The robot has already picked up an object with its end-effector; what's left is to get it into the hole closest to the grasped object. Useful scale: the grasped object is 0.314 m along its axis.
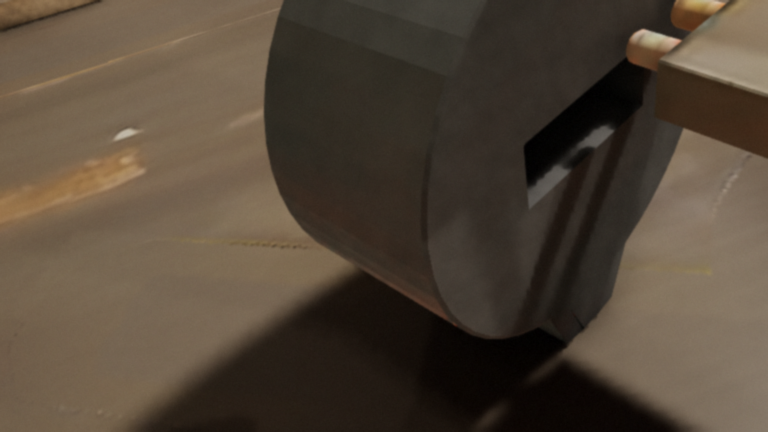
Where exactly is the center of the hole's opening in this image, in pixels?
(588, 123)

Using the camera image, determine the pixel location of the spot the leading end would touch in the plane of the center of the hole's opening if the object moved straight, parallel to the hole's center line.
(647, 24)

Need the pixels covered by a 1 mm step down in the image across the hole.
4.1

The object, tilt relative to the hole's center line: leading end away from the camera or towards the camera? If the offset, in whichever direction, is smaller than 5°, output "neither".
neither

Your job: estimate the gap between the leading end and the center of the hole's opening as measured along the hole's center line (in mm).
2 mm

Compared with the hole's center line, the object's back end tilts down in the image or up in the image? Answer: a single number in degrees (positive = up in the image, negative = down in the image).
-2

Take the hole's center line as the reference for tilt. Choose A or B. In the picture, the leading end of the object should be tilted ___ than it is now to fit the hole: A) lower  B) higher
A

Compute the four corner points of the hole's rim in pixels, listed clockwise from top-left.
(523, 145), (644, 41), (642, 105), (528, 209)

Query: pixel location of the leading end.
(656, 27)

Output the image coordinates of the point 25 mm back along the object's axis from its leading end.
(752, 54)

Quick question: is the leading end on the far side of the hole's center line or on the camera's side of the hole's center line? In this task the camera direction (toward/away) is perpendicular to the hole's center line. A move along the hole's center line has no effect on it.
Far side

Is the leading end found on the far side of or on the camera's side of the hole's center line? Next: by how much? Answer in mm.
Far side, 12 mm

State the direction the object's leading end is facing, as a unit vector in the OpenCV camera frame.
[-0.68, -0.40, 0.61]

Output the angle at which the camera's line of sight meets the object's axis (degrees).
64°

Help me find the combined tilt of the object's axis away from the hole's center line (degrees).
2°
